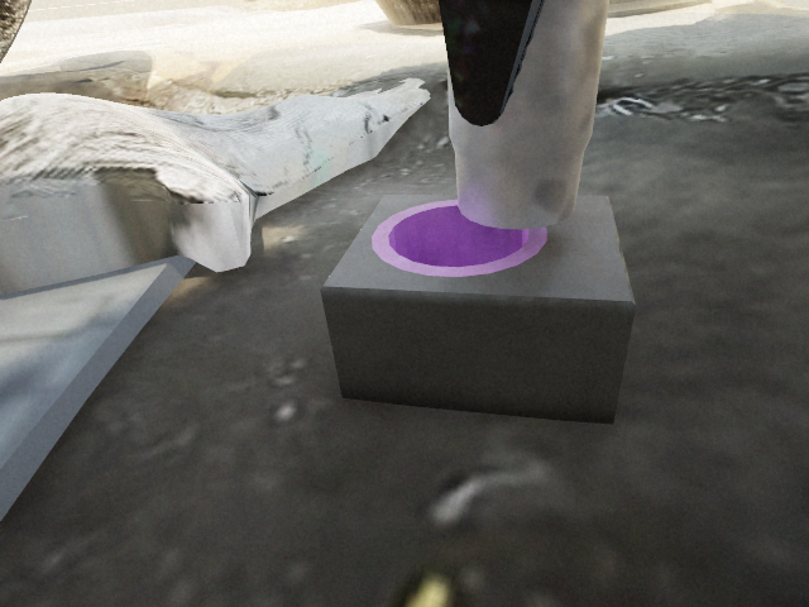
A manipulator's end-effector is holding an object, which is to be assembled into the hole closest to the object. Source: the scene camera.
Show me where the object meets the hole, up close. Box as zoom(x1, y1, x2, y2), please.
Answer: zoom(339, 0, 809, 470)
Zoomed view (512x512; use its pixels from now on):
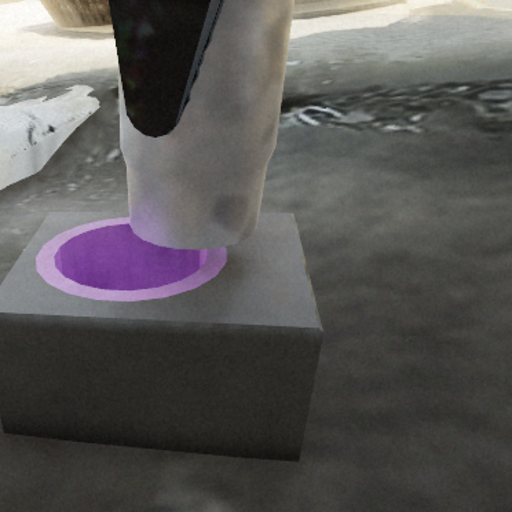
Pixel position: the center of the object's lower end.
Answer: x=192, y=222
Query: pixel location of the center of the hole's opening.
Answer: x=129, y=253
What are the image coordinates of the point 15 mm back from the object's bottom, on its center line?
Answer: x=196, y=143
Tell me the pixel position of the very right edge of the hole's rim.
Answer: x=207, y=251
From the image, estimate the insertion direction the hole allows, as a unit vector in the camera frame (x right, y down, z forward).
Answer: [0.09, 0.83, 0.54]
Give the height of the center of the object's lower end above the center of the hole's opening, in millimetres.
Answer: 7
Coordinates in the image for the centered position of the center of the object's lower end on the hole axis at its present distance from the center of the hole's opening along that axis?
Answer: x=128, y=222
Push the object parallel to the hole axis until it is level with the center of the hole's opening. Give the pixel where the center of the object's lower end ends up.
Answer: x=191, y=254
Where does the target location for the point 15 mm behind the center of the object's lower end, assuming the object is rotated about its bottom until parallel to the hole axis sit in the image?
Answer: x=195, y=143
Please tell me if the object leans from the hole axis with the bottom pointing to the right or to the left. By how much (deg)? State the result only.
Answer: 1° left
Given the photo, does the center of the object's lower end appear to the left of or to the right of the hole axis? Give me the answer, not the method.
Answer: Right
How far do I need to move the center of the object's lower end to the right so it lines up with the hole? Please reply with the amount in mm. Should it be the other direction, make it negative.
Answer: -12
